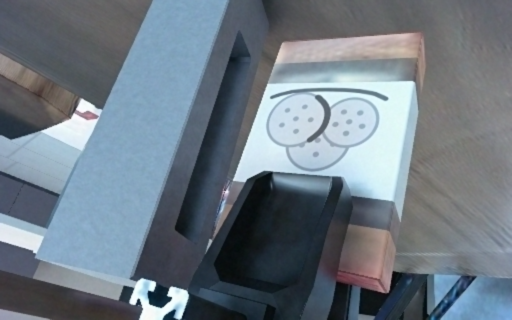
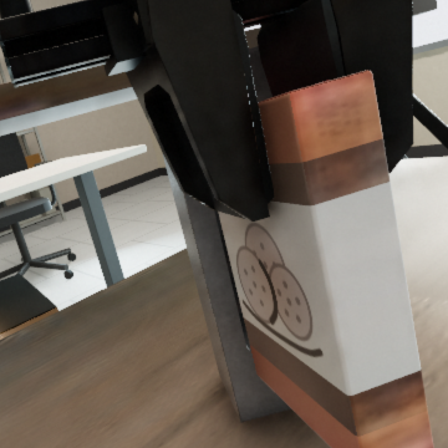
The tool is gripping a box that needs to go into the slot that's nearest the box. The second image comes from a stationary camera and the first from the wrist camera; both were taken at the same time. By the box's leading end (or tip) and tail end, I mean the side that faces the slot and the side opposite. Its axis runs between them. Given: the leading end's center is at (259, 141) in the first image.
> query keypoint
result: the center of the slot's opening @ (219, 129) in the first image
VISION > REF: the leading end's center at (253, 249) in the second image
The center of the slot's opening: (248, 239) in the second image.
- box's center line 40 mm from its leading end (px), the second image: (346, 284)
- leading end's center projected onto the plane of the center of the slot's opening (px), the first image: (220, 138)
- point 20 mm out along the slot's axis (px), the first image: (275, 133)
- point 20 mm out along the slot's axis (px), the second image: (272, 258)
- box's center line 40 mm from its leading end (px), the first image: (383, 149)
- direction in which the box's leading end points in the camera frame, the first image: [-0.87, -0.08, 0.49]
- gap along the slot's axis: 14.4 mm
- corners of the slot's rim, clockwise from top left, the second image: (194, 125), (250, 109), (296, 339), (247, 352)
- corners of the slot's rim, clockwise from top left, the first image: (239, 27), (251, 58), (197, 245), (173, 229)
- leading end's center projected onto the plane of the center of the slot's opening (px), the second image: (239, 236)
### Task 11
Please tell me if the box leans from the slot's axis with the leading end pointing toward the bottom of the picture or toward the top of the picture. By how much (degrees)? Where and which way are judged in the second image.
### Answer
down, 6°
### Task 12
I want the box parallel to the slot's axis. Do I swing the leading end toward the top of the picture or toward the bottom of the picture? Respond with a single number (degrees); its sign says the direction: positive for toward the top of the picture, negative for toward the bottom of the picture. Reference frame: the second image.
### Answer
6
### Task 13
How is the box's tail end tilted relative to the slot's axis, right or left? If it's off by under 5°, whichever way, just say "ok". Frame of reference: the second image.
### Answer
right
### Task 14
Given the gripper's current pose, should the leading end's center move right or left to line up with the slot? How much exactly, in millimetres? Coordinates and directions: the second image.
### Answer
right, 3.2 mm
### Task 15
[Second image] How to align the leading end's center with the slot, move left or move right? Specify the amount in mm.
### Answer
right, 3.2 mm
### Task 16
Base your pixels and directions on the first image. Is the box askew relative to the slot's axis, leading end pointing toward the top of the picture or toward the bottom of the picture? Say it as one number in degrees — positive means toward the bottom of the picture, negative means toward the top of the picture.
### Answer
0
